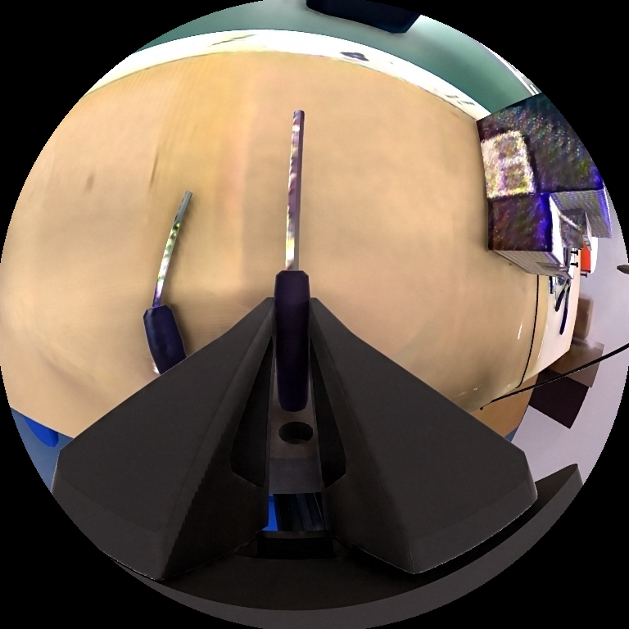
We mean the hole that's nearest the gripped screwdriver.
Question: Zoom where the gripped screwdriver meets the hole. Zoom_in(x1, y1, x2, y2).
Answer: zoom_in(230, 280, 400, 450)
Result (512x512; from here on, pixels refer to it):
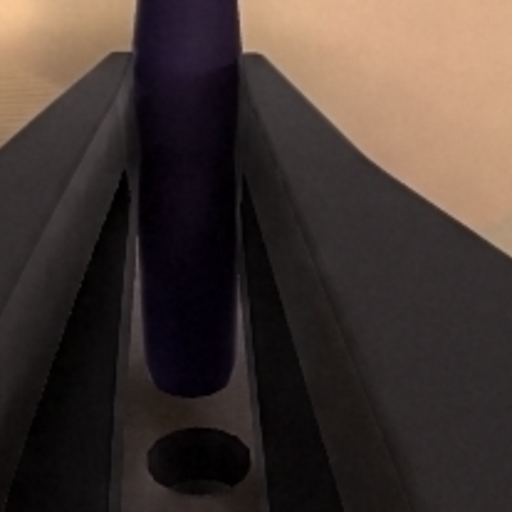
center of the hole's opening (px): [198, 459]
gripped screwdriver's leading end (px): [191, 380]
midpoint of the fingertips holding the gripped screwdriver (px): [186, 92]
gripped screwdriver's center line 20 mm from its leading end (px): [188, 254]
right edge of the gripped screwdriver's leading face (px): [233, 379]
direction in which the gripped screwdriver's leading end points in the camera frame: [-0.02, 0.98, 0.18]
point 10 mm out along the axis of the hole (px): [196, 407]
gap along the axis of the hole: 11 mm
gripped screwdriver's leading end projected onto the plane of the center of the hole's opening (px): [193, 440]
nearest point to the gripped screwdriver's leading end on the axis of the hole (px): [196, 399]
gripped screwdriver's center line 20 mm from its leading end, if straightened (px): [187, 255]
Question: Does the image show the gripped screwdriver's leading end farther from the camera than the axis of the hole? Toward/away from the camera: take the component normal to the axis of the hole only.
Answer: yes
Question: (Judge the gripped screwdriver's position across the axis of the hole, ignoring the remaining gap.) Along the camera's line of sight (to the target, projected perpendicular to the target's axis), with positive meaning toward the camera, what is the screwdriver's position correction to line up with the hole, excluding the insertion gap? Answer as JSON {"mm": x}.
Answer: {"mm": 5}
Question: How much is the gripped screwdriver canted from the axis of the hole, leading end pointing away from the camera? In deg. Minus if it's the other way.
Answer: -1
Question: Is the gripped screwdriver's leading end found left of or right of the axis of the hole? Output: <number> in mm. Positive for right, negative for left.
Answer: -1
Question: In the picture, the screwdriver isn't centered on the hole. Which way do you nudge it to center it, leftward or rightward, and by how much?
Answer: Rightward, 1 mm
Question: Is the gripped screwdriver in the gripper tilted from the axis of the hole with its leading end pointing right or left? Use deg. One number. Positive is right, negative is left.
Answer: 0
